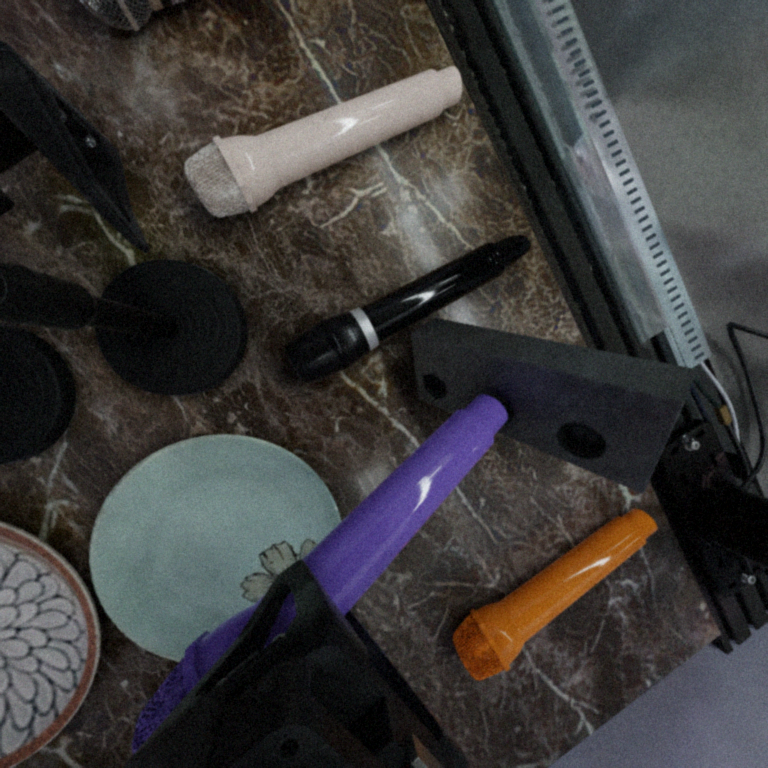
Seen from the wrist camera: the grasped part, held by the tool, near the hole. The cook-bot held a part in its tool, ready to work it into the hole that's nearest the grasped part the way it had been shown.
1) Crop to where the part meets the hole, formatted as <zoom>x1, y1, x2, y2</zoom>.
<zoom>390, 350, 540, 500</zoom>
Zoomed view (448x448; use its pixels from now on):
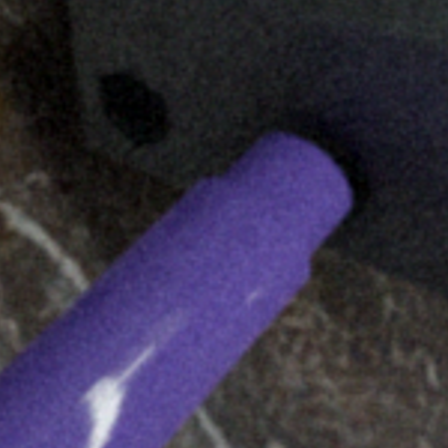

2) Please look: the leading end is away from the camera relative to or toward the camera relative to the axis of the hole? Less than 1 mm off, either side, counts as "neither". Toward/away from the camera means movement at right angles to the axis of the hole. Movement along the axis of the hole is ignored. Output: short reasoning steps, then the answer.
Leading end at (304, 173), hole at (315, 177)
Gap along the axis ≈ 5.9 mm
Pushed straight in, it lands at (317, 160)
Its miss has a component of 13.3 px toward the camera
Scale that way ≈ 3.05 px/mm
Offset = 13.3 / 3.05 = 4.4 mm
Answer: Toward

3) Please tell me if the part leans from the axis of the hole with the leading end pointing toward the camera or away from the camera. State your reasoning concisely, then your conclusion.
If it were straight, the part would be seen about 46° from end-on
It's seen about 58° from end-on
Its tail end leans 58 - 46 = 12° away from the camera, so its leading end points toward the camera
Answer: Toward
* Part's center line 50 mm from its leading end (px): (164, 321)
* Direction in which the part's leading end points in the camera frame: [0.72, -0.59, 0.37]
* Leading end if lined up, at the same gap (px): (303, 190)
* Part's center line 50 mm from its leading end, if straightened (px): (177, 301)
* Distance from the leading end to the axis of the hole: 4.9 mm
